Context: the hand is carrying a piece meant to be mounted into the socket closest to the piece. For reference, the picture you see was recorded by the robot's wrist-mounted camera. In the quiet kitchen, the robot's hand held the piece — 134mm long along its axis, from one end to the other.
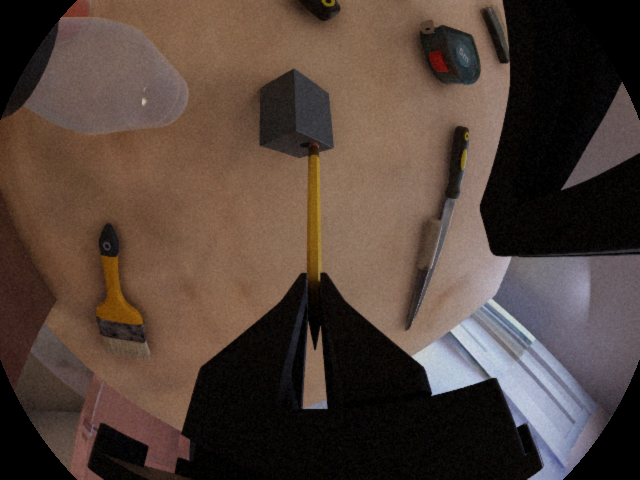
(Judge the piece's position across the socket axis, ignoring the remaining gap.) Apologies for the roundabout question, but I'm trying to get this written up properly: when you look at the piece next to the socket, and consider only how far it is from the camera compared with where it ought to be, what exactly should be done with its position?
Move it farther from the camera
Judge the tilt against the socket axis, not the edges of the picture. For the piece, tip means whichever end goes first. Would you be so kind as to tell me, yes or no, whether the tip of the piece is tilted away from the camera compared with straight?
Yes
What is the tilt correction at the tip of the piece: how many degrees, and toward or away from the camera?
27° toward the camera
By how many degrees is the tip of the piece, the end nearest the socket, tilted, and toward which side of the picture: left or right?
3° to the right
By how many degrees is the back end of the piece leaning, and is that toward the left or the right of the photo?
3°, toward the left.
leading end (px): (313,145)
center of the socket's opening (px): (306,145)
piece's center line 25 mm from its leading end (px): (313,170)
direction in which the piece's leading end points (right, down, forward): [-0.02, -0.91, 0.42]
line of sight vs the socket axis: 68°
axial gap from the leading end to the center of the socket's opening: 4.2 mm
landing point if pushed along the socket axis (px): (313,139)
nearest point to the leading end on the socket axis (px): (306,150)
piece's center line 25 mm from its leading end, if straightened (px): (315,177)
